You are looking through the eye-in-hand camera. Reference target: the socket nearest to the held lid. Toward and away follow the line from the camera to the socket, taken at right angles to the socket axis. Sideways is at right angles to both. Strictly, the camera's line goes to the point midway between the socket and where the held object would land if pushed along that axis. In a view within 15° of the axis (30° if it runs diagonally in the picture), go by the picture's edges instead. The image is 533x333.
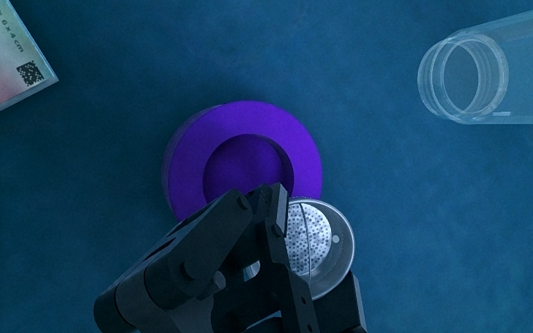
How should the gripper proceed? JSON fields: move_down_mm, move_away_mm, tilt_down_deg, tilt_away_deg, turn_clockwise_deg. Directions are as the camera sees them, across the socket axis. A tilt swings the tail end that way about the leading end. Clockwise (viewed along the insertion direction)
{"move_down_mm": -15.5, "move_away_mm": -20.5, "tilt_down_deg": -12, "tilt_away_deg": 2, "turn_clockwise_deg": 0}

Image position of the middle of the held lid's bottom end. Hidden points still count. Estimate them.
(293, 239)

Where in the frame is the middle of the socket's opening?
(249, 181)

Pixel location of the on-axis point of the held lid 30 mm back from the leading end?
(309, 268)

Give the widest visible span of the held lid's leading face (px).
87 px

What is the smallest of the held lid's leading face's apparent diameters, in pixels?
79 px

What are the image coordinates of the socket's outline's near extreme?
(208, 158)

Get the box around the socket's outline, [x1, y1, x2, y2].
[202, 133, 293, 228]

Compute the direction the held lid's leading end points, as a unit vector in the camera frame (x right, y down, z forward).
[-0.17, -0.24, 0.96]

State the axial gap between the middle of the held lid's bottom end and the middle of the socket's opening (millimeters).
42.9 mm

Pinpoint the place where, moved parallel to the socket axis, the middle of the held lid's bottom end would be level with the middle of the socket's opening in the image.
(266, 221)

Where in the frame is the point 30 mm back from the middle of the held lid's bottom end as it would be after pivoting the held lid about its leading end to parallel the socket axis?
(319, 257)

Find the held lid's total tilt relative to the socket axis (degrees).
12°
